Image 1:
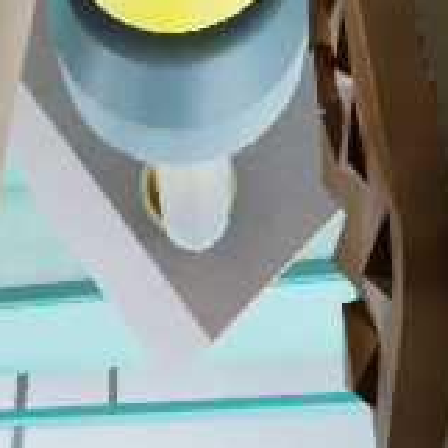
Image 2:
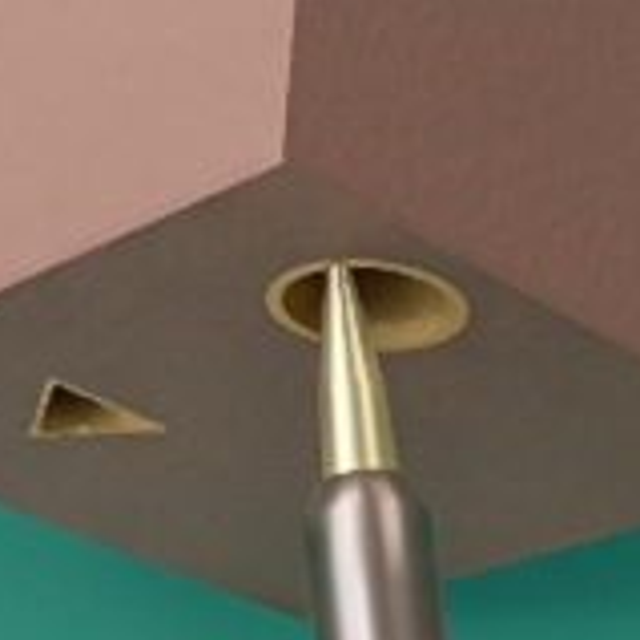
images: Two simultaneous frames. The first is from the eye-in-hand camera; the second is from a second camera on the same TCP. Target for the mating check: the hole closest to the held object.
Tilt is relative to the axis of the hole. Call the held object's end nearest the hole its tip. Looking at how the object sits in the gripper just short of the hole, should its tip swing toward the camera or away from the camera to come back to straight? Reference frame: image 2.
Its tip should swing 3° away from the camera.

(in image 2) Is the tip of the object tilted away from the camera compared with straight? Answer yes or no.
no

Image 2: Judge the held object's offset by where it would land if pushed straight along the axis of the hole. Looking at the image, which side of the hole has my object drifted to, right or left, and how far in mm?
Left, 2 mm

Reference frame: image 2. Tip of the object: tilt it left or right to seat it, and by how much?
Right by 10°

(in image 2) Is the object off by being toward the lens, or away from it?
Toward the lens, 7 mm.

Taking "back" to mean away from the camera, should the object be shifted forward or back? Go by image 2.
back

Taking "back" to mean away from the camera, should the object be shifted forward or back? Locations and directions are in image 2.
back
